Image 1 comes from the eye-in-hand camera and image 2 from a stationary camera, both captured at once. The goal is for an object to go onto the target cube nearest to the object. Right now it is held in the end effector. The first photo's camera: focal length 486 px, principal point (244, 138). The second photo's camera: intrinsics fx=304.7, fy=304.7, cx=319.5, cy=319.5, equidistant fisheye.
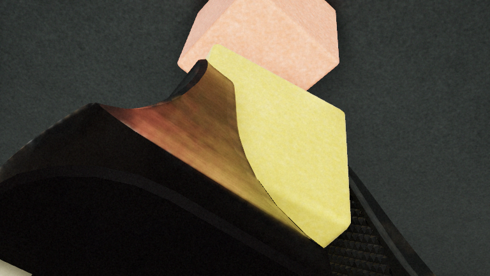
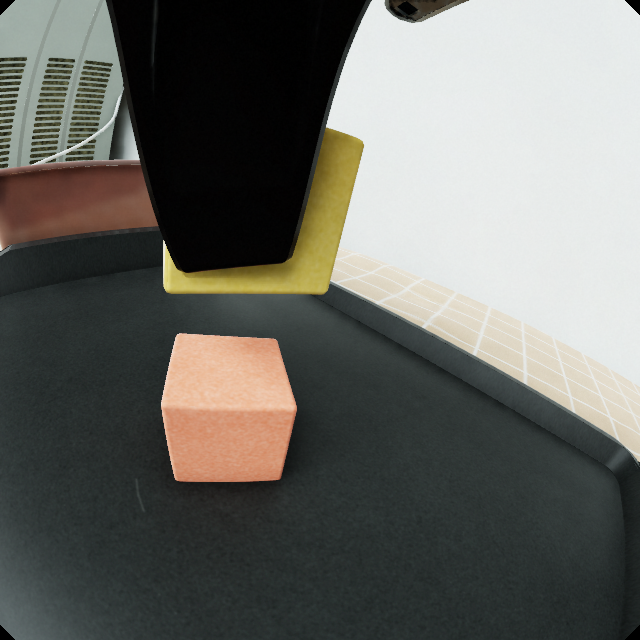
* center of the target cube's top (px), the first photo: (255, 65)
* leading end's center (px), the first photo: (246, 125)
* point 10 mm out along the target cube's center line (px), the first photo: (252, 83)
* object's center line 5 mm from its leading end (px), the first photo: (244, 138)
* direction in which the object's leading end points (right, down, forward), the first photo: [0.12, -0.64, 0.76]
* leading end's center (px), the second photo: (233, 267)
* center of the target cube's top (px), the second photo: (228, 365)
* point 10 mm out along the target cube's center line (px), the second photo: (229, 335)
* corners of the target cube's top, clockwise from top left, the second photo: (176, 331), (277, 336), (298, 407), (159, 404)
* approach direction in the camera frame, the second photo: [-0.21, 0.88, 0.43]
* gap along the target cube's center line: 29.1 mm
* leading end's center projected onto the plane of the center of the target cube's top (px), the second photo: (225, 364)
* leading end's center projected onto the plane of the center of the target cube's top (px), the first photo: (258, 64)

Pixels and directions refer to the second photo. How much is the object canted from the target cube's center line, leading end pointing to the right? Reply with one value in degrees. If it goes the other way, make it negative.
-1

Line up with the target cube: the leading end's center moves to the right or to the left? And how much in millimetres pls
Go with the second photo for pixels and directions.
right, 0.6 mm

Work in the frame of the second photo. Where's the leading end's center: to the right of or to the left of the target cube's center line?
left

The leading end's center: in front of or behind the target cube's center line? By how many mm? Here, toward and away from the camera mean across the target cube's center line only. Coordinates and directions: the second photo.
behind, 0.3 mm

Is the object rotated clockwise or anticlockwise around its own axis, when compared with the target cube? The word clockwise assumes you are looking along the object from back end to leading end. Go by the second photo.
anticlockwise

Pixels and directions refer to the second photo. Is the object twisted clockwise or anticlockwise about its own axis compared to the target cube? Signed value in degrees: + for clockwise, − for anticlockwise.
-12

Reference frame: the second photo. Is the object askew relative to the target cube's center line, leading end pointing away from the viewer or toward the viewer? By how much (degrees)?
0 deg

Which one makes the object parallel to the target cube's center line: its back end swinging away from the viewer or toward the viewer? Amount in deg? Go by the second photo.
0 deg
